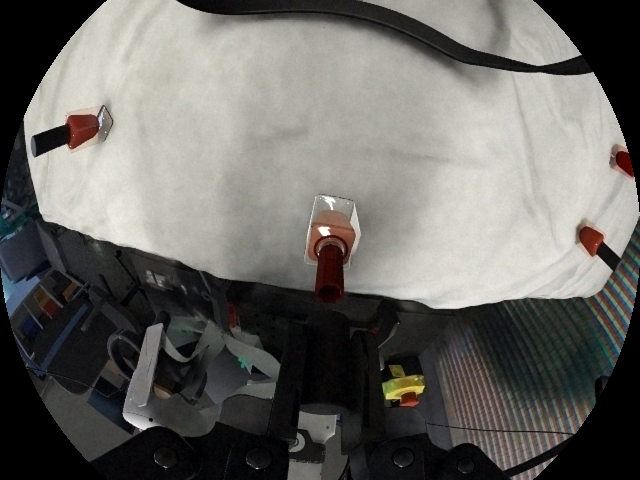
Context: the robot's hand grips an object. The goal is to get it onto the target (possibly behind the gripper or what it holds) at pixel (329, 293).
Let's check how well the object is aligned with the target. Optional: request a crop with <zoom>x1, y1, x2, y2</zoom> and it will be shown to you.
<zoom>220, 250, 410, 440</zoom>
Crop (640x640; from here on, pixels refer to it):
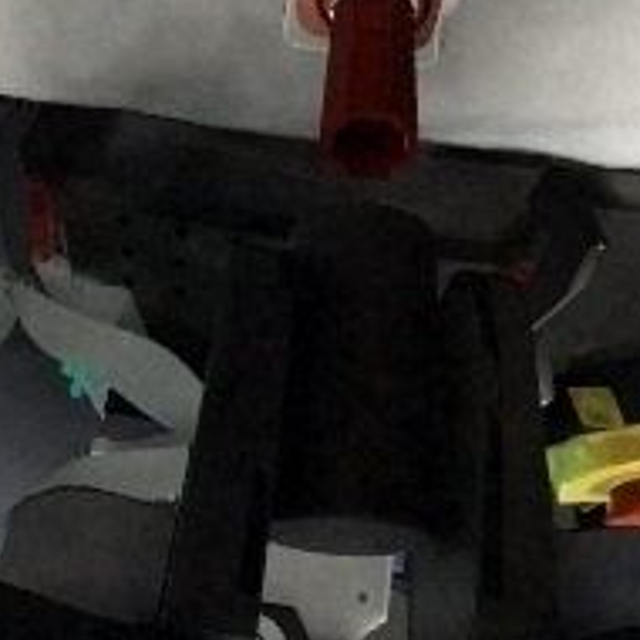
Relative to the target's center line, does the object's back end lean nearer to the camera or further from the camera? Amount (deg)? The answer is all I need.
Further, 1°
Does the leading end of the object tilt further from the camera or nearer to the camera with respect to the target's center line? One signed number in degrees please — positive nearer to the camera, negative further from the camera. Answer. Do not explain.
1
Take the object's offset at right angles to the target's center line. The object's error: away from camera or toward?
Away from the camera.
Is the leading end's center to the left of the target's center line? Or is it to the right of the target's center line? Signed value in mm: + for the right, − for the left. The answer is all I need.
-0.1
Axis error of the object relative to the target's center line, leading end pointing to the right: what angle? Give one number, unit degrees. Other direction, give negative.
1
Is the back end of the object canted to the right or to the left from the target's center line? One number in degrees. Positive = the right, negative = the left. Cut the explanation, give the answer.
-1
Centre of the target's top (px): x=368, y=146
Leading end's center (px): x=364, y=245
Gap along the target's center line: 11.9 mm
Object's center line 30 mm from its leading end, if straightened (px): x=351, y=493
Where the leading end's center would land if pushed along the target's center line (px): x=367, y=170
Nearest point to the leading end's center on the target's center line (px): x=365, y=222
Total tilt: 1°
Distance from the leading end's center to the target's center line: 4.4 mm
